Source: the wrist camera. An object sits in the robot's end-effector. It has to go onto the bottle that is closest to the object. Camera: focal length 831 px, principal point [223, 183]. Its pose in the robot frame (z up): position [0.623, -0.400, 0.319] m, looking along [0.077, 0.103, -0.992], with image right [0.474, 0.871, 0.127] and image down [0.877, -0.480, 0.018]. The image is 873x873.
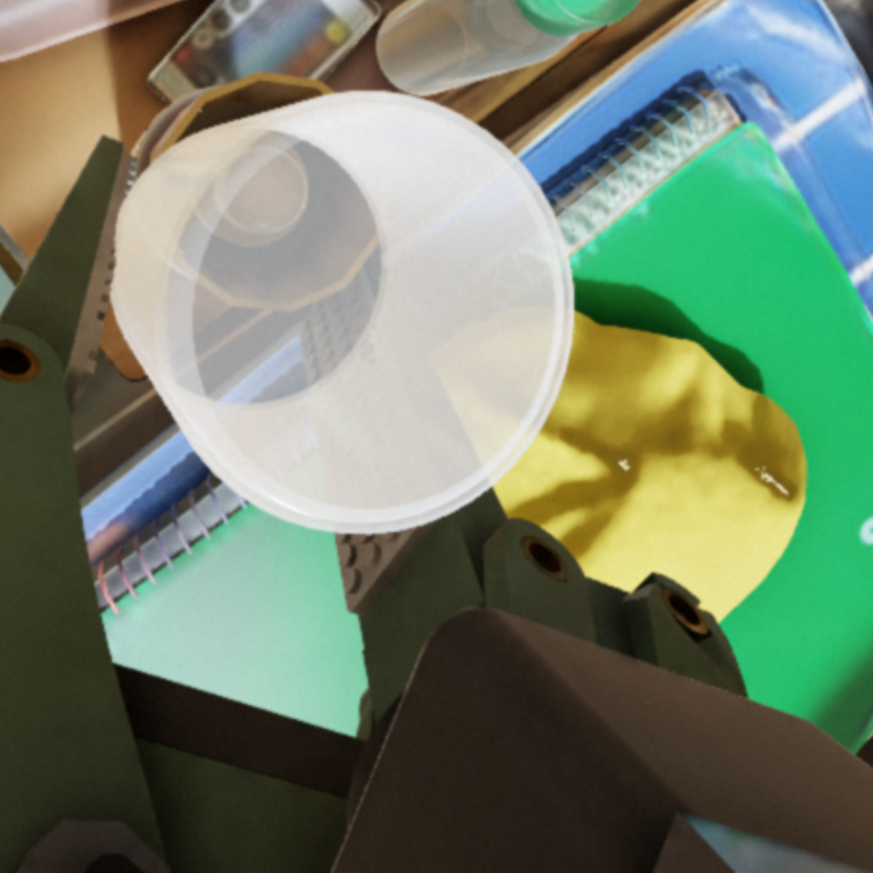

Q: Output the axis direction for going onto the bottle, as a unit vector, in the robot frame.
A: [0.00, 0.00, -1.00]

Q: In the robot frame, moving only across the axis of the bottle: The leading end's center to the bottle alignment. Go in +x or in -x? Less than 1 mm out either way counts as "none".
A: -x

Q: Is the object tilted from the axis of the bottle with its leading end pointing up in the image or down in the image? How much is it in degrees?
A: 1° down

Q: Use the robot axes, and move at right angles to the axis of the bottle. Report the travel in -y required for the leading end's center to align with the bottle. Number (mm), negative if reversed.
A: -9.7

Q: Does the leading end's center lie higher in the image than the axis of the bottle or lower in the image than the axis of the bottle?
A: Lower

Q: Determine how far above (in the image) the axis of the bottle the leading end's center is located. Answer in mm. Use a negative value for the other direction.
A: -11.9

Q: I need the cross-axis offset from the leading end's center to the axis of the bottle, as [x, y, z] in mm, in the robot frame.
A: [-8.3, 9.7, 0.0]

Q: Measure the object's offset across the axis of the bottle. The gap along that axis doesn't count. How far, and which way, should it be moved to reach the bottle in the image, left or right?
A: 4.6 mm right

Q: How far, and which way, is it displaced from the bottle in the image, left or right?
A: 4.6 mm left

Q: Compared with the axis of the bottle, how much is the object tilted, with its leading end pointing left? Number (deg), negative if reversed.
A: 5

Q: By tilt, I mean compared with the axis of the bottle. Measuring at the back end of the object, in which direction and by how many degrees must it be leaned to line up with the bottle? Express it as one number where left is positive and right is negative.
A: +5°
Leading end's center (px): [252, 265]
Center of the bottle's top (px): [274, 192]
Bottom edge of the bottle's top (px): [274, 312]
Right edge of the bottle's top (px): [390, 192]
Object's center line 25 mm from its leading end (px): [297, 283]
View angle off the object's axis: 15°
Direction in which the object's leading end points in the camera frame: [-0.21, 0.00, 0.98]

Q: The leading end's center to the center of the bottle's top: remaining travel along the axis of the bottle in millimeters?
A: Hard to tell when looking along the axis: about 0 to 9 mm. A side view would settle it.
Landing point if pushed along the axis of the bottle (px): [248, 262]
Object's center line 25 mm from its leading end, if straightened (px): [282, 287]
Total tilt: 5°
